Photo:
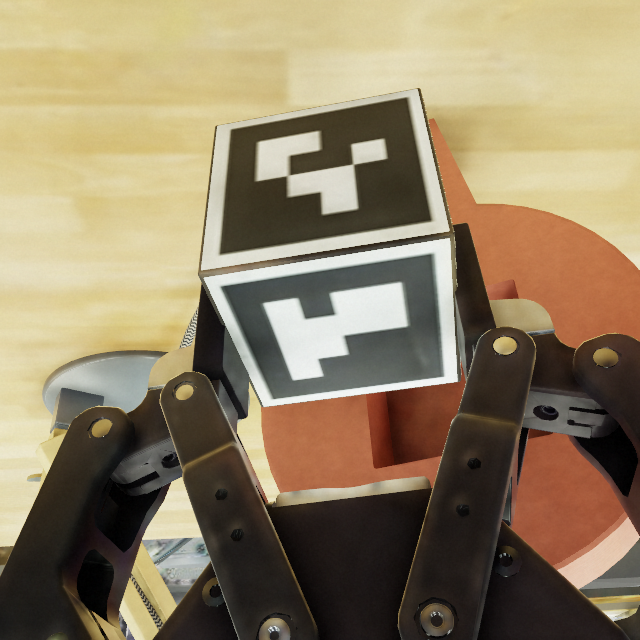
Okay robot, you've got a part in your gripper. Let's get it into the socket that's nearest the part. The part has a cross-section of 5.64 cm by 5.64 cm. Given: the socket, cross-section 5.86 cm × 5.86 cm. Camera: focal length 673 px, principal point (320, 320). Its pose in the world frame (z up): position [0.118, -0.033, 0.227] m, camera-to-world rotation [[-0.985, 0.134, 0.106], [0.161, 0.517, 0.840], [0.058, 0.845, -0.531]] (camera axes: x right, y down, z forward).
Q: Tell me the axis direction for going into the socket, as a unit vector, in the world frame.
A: [-0.24, 0.97, 0.00]
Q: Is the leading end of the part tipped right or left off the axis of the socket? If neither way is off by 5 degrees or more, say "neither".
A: Left
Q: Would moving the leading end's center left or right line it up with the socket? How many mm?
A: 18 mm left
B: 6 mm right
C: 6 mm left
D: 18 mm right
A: D
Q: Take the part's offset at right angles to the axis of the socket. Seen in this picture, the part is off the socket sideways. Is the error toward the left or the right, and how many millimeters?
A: Toward the left, 18 mm
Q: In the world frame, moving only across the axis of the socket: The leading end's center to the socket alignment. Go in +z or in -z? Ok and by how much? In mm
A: +z, 3 mm
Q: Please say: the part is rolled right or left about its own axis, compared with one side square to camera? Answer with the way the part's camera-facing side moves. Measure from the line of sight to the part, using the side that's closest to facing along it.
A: Left
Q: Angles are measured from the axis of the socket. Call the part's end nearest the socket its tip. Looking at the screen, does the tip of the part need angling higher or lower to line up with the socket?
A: Higher
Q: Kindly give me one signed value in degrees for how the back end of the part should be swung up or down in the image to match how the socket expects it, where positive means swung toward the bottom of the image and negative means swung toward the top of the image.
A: +8°
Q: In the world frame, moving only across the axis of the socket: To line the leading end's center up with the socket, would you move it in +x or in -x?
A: -x
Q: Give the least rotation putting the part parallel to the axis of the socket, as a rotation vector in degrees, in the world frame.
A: [-8, -2, 12]
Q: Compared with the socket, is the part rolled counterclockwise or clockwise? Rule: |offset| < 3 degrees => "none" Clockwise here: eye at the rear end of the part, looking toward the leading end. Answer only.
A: none
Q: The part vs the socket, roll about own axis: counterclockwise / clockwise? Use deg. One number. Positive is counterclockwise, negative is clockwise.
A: 1
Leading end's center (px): (353, 318)
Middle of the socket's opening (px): (445, 371)
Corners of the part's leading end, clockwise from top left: (265, 265), (433, 239), (462, 383), (261, 409)
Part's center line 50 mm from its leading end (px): (323, 192)
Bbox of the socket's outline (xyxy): [358, 278, 554, 469]
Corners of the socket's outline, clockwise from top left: (358, 320), (513, 278), (554, 433), (373, 469)
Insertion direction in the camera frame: [0.39, 0.47, 0.79]
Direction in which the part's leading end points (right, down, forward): [0.19, 0.62, 0.76]
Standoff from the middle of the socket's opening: 42 mm
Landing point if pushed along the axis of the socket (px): (394, 374)
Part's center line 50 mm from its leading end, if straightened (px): (282, 222)
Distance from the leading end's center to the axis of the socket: 18 mm
